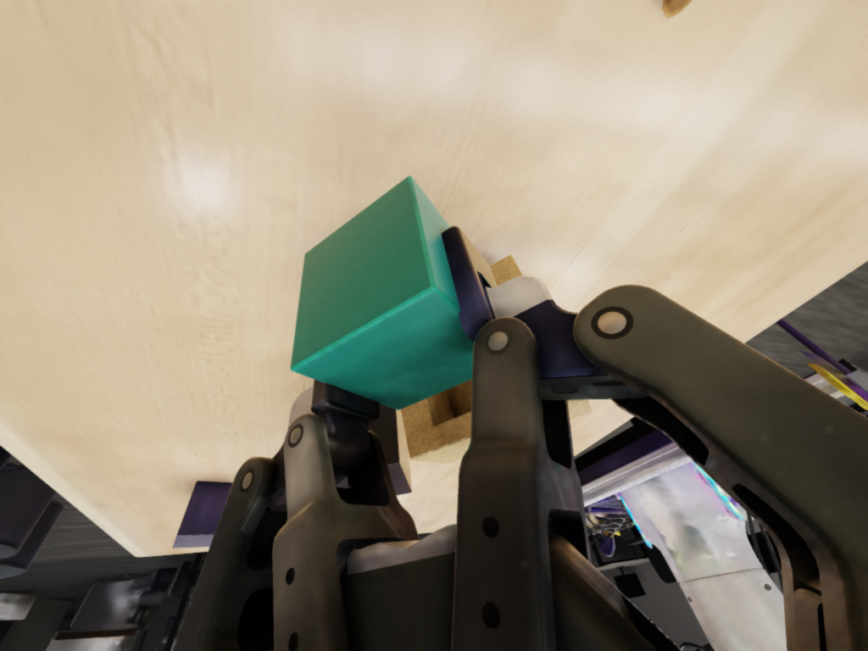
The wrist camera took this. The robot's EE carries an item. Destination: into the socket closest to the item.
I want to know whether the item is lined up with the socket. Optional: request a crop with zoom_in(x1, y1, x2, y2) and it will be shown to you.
zoom_in(260, 170, 600, 510)
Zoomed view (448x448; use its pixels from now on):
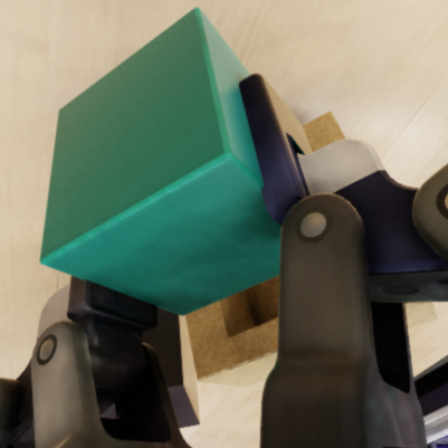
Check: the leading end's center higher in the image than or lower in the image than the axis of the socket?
Lower
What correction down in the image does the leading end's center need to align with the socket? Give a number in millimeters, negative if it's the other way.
-0.9
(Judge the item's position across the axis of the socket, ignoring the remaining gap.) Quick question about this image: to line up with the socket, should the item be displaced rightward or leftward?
It should be displaced leftward.
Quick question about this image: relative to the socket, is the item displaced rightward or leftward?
It's displaced rightward.
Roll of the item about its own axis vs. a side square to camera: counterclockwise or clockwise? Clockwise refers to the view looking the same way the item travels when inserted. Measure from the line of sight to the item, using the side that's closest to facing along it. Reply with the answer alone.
Clockwise
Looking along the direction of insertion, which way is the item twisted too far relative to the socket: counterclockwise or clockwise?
clockwise
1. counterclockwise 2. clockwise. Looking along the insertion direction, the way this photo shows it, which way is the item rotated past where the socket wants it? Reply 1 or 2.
2
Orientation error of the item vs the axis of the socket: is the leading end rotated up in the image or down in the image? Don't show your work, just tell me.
Down
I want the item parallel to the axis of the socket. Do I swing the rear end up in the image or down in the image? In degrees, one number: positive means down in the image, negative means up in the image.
3
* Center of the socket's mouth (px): (270, 246)
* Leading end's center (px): (237, 215)
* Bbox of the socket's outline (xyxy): [199, 162, 364, 337]
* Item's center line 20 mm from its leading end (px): (195, 182)
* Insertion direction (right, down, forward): [0.46, 0.39, 0.79]
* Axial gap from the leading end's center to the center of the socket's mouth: 29.4 mm
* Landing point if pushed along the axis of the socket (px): (275, 247)
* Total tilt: 6 deg
